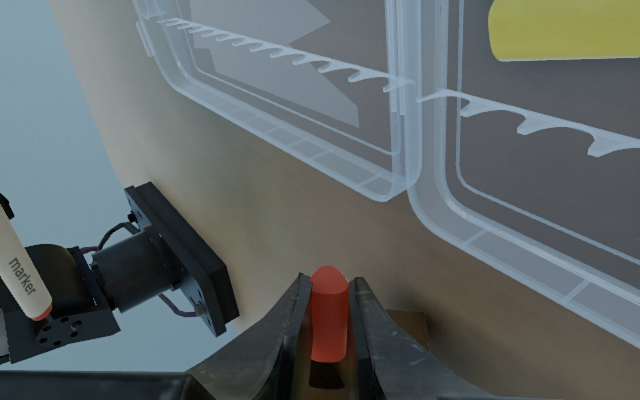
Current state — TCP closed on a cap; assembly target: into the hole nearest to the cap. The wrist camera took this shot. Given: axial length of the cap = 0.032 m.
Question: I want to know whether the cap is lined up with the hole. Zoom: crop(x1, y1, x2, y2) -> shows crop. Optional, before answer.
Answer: crop(260, 230, 430, 400)
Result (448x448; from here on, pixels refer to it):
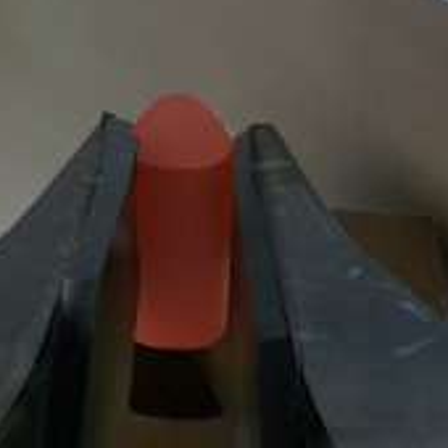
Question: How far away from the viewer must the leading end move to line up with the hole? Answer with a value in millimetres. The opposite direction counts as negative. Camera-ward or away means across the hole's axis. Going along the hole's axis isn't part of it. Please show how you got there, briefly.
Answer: Leading end at (175, 310), hole at (175, 356)
Gap along the axis ≈ 6.3 mm
Pushed straight in, it lands at (170, 330)
Its miss has a component of 22.9 px away from the viewer
Scale that way ≈ 7.5 px/mm
Offset = 22.9 / 7.5 = 3.1 mm
Final answer: -3.1
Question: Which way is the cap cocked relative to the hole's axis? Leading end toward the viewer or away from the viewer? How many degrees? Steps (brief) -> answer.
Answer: If it were straight, the cap would be seen about 25° from end-on
It's seen about 35° from end-on
Its rear end leans 35 - 25 = 10° away from the viewer, so its leading end points toward the viewer
Final answer: Toward, 10°
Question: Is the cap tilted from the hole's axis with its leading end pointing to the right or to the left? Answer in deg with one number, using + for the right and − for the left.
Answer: 7
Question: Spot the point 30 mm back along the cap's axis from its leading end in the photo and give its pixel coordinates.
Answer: (178, 147)
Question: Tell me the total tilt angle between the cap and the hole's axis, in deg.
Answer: 12°
